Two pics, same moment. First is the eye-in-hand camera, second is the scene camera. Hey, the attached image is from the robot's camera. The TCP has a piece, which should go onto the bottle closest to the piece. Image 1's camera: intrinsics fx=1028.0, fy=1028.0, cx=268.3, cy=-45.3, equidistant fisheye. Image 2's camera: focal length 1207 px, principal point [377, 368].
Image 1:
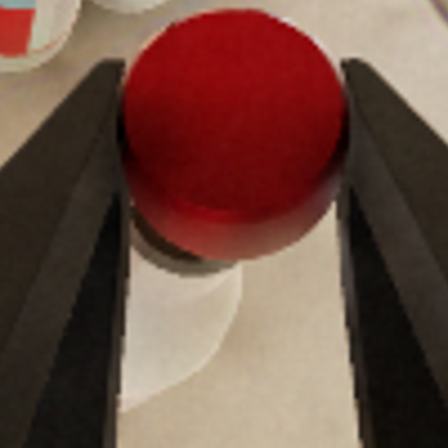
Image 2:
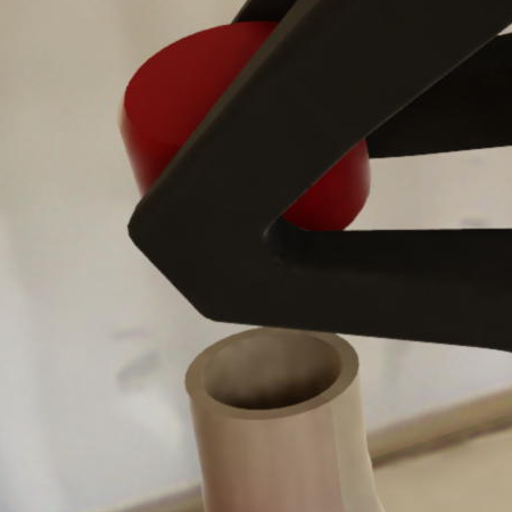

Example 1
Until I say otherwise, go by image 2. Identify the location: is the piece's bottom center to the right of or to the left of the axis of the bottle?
Right
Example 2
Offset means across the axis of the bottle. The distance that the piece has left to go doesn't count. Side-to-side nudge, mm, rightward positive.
-1.4 mm
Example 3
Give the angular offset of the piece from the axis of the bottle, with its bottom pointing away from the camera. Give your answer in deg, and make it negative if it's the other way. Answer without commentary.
+14
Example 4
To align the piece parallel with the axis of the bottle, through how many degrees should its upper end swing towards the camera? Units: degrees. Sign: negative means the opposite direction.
-14
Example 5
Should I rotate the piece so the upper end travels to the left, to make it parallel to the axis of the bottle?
No
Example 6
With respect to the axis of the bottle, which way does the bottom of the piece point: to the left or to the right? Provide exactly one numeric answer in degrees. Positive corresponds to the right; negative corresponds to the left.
+5
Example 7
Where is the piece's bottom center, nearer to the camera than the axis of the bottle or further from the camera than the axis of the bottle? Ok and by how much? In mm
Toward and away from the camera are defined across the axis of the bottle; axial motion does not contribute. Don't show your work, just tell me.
Nearer, 0.6 mm
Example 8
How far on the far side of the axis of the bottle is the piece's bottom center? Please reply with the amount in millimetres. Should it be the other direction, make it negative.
-0.6
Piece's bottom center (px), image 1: [233, 155]
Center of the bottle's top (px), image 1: [190, 200]
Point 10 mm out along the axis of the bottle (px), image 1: [207, 178]
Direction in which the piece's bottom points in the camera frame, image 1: [-0.03, 0.52, 0.85]
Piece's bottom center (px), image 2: [259, 191]
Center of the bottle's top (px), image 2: [272, 369]
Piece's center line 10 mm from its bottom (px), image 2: [240, 116]
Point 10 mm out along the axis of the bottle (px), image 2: [261, 297]
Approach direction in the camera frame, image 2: [0.07, 0.84, 0.54]
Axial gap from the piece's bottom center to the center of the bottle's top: 23.5 mm
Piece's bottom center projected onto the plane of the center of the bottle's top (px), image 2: [283, 370]
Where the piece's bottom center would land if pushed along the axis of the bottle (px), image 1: [189, 211]
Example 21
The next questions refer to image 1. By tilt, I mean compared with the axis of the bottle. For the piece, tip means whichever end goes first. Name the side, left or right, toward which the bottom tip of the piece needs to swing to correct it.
left
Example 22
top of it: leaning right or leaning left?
left
